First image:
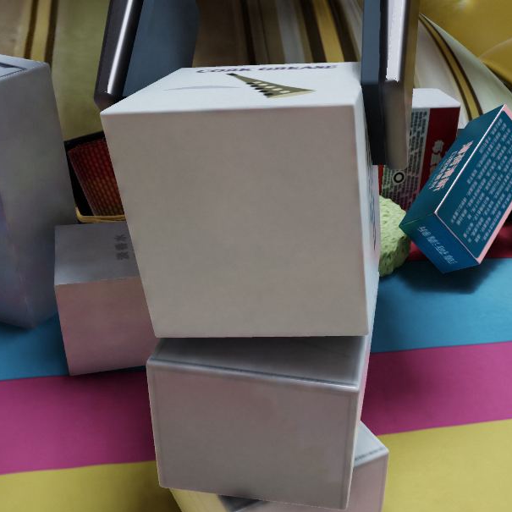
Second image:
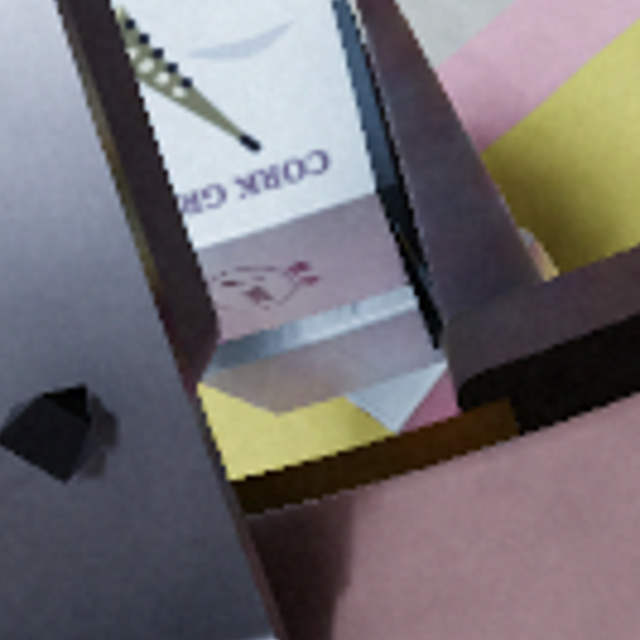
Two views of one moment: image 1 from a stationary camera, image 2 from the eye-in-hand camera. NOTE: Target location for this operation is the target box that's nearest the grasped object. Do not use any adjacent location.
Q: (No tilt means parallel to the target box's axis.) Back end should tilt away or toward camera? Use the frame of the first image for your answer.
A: toward

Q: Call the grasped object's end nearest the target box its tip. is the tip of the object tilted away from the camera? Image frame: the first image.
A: no

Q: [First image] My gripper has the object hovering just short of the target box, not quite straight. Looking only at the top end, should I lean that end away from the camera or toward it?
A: Toward the camera.

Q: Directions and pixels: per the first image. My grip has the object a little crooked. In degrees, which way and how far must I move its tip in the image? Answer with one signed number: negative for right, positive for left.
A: 8°

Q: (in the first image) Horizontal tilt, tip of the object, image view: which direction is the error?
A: Right
